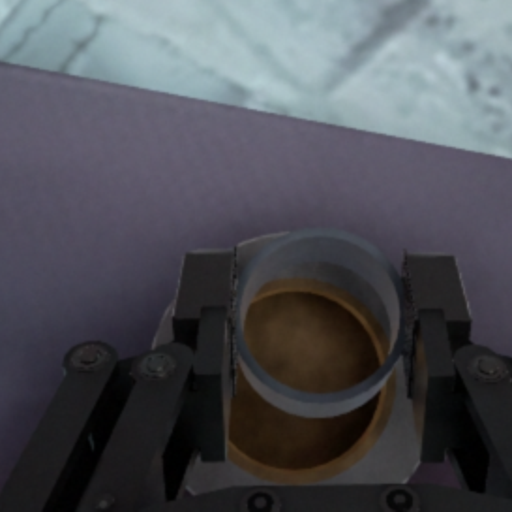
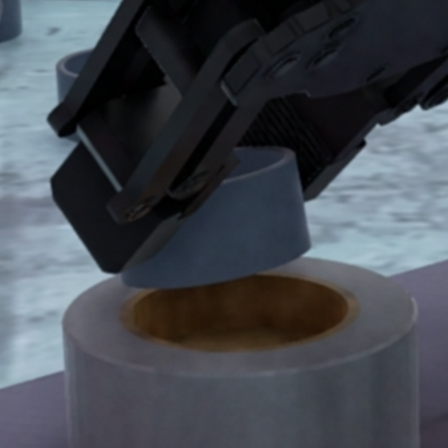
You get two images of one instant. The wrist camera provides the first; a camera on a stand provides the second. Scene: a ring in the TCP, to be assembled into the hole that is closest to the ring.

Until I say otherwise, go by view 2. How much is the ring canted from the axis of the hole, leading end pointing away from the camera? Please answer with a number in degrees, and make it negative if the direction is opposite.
-7
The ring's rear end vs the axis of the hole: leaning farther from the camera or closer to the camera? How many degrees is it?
farther, 7°
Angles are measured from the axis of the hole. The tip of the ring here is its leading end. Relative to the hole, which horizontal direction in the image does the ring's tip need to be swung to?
Left
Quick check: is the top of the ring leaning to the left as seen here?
Yes.
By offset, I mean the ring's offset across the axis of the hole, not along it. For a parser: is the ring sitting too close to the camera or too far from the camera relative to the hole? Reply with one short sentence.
It is too far from the camera.
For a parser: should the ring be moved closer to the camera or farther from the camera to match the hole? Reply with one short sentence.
It should be moved closer to the camera.
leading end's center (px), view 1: (317, 332)
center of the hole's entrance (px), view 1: (296, 378)
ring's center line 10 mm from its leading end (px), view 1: (319, 318)
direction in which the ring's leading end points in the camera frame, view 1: [-0.05, 0.40, 0.91]
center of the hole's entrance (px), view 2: (239, 310)
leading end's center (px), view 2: (216, 261)
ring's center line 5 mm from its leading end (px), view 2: (210, 230)
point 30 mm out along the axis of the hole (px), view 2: (233, 118)
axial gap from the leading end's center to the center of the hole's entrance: 5.1 mm
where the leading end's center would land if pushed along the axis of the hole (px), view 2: (217, 293)
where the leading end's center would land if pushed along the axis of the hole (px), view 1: (316, 334)
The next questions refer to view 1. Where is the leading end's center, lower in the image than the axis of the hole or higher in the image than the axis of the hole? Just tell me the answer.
higher
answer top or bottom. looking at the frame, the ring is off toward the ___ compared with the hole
top
